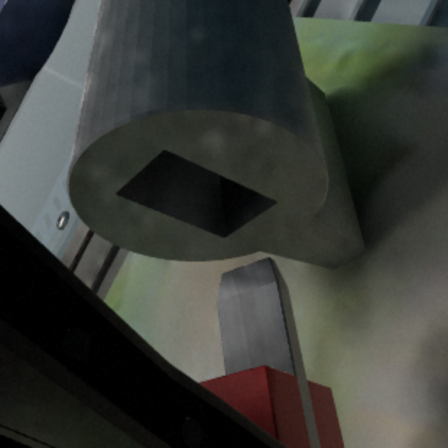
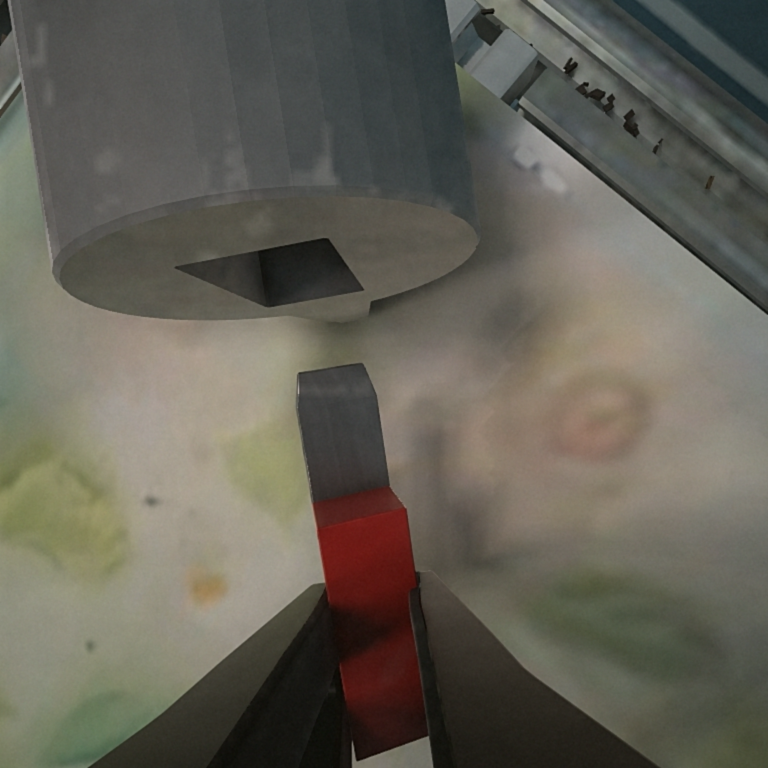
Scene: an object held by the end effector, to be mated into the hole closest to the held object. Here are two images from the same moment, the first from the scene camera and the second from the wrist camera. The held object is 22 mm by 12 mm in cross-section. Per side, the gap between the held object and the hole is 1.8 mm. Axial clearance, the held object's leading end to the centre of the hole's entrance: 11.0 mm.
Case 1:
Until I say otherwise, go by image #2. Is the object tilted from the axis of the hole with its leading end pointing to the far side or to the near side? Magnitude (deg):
near side, 7 degrees
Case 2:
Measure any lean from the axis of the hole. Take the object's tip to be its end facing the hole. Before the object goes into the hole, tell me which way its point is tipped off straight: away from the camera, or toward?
Toward
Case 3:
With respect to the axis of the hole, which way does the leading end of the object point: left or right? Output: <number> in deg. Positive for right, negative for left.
0
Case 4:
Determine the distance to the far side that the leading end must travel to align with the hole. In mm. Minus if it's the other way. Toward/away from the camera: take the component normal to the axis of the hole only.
-9.2
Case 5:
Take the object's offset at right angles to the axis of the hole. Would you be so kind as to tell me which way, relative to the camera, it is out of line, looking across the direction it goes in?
Away from the camera
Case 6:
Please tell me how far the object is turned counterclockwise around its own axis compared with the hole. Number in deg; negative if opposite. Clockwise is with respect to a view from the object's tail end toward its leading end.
-18
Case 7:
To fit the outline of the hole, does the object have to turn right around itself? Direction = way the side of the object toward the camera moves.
no
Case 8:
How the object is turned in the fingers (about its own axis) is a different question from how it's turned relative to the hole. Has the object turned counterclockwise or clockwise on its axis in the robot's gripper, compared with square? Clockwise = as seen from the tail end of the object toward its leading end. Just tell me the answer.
clockwise
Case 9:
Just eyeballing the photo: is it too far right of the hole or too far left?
It's too far right.
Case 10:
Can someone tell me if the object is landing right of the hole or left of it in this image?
It's landing right of it.
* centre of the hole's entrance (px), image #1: (197, 198)
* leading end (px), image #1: (247, 266)
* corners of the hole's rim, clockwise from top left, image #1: (114, 194), (164, 149), (278, 202), (224, 238)
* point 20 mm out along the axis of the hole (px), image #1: (199, 304)
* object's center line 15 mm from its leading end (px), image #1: (262, 357)
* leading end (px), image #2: (330, 367)
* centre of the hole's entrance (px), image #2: (290, 281)
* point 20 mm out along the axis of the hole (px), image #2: (315, 438)
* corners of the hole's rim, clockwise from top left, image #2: (171, 267), (327, 237), (365, 290), (267, 307)
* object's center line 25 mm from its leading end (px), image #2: (355, 526)
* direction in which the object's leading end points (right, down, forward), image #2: [-0.14, -0.98, -0.13]
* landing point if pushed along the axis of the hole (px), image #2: (318, 294)
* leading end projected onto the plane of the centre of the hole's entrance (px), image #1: (242, 212)
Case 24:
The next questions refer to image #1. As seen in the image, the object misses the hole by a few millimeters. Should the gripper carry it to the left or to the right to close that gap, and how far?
To the left, 8.2 mm
